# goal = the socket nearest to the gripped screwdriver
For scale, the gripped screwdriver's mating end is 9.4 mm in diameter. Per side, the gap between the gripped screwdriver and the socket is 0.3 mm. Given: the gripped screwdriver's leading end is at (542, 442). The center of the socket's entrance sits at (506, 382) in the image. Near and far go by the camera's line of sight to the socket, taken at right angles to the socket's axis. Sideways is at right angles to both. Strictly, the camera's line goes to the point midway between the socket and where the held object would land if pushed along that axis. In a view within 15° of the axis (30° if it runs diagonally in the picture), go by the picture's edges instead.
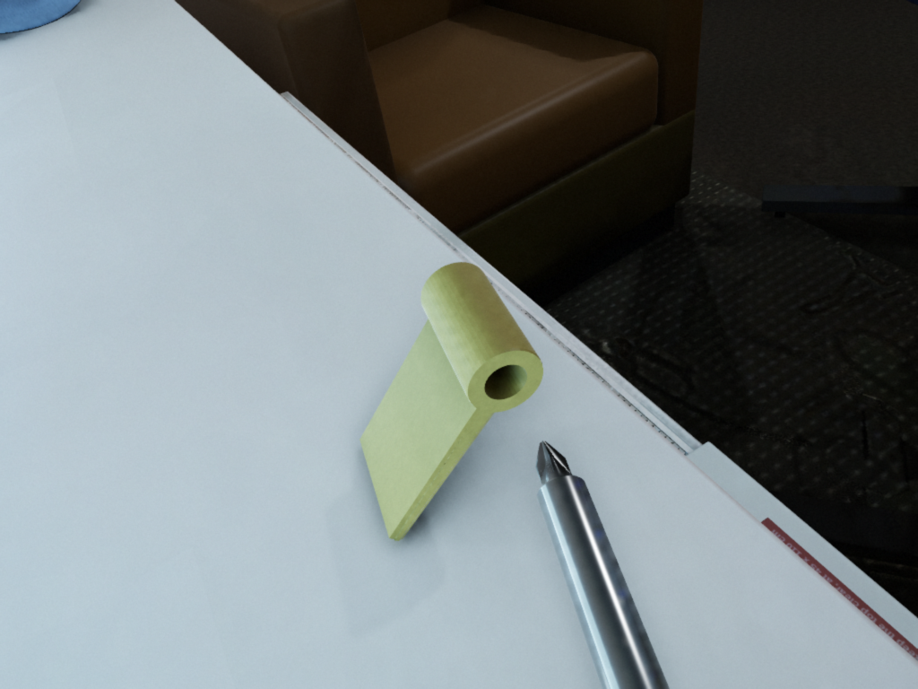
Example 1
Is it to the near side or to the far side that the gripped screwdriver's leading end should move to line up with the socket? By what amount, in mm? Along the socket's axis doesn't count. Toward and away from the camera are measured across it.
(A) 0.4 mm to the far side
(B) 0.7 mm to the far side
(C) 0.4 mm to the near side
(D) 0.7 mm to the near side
B
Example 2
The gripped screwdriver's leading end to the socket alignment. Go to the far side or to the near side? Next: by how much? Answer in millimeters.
Far side, 0.7 mm
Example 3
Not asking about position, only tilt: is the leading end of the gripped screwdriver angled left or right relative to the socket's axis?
Right
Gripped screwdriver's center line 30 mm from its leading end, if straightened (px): (617, 572)
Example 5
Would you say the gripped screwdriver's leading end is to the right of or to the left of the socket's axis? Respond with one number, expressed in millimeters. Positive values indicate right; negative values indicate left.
+0.5
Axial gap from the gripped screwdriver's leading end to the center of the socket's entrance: 19.1 mm
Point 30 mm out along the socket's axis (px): (565, 487)
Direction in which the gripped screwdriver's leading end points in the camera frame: [-0.21, -0.68, 0.70]
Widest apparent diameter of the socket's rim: 46 px
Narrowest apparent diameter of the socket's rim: 31 px
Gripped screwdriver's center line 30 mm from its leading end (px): (595, 583)
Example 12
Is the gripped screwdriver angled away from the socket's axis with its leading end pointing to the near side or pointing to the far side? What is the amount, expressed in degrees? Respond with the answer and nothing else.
Near side, 1°
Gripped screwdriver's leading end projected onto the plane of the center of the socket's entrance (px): (506, 379)
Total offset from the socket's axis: 0.9 mm
